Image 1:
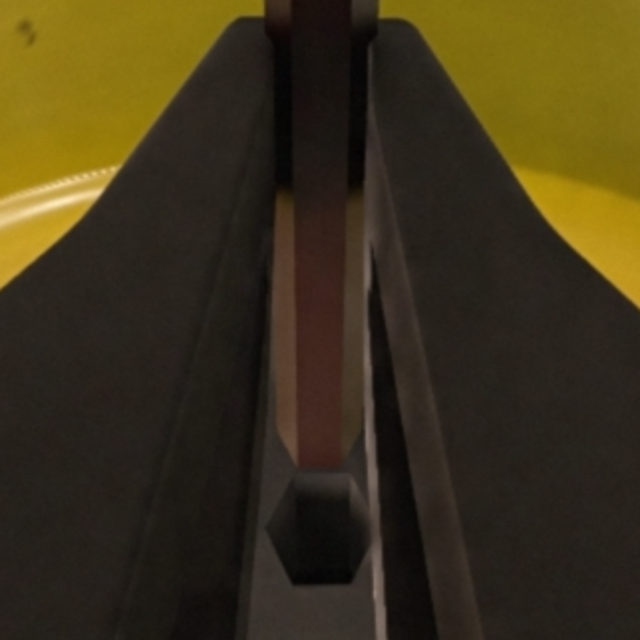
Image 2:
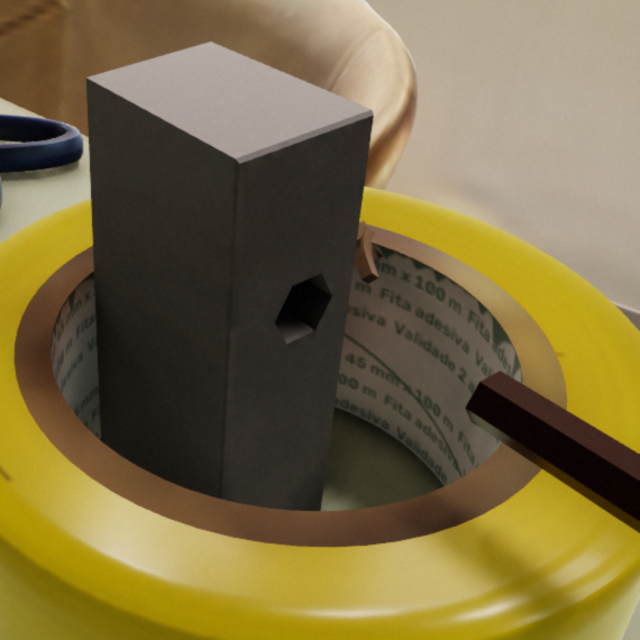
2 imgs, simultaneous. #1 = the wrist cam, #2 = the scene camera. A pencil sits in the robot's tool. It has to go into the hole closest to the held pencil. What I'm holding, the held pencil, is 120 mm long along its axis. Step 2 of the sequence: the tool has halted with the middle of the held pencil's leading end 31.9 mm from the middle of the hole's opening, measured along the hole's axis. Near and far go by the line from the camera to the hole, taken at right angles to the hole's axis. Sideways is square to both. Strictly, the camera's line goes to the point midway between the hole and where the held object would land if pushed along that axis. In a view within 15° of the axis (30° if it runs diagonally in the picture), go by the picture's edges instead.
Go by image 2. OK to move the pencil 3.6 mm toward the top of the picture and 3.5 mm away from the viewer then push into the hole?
No. That move goes the wrong way. Shift the pencil 3.6 mm toward the bottom of the picture and 3.5 mm away from the viewer. Then guide it straight in.
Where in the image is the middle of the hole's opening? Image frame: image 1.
(321, 527)
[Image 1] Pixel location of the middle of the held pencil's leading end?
(319, 430)
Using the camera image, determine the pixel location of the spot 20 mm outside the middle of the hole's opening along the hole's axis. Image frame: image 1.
(320, 436)
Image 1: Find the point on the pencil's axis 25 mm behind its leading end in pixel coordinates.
(320, 285)
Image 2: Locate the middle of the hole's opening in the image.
(304, 309)
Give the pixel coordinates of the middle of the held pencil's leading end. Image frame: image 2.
(484, 396)
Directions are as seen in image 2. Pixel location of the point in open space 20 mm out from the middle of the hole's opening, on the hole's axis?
(406, 376)
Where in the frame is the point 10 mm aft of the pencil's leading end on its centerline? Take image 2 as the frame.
(555, 440)
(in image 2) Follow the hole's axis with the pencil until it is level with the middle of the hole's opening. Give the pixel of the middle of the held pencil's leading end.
(306, 282)
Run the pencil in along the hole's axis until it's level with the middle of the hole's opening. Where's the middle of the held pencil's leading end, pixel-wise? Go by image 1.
(322, 579)
